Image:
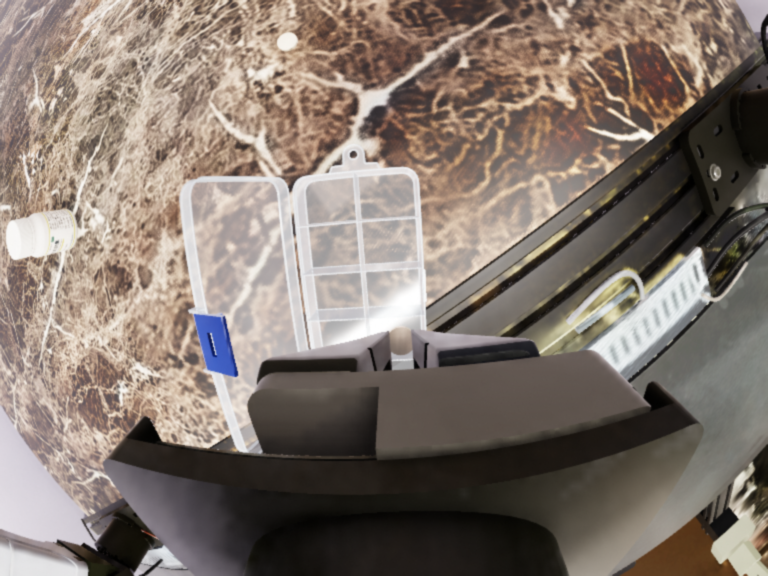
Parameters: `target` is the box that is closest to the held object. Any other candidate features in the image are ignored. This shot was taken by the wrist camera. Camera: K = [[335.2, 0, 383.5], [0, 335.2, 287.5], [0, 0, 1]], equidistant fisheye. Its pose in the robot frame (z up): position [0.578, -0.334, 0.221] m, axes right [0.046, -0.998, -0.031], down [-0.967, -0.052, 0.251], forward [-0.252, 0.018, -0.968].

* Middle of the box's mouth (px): [393, 293]
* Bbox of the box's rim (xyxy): [361, 268, 423, 317]
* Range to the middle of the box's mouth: 16.9 cm
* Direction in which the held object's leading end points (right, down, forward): [0.01, -0.13, 0.99]
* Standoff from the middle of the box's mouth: 34.0 mm
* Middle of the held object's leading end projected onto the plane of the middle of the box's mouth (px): [399, 312]

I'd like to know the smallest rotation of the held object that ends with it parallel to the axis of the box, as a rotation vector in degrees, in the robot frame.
[-1, -7, 0]

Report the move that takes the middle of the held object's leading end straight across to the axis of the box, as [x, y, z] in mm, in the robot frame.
[10.0, 3.7, 0.0]

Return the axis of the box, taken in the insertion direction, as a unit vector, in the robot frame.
[0.00, 0.00, -1.00]

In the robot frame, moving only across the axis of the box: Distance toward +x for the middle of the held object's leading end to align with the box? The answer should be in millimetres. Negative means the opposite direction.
+10.0

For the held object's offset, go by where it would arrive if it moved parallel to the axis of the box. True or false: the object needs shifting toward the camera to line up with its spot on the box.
True

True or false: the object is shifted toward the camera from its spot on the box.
False
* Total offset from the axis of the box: 10.7 mm
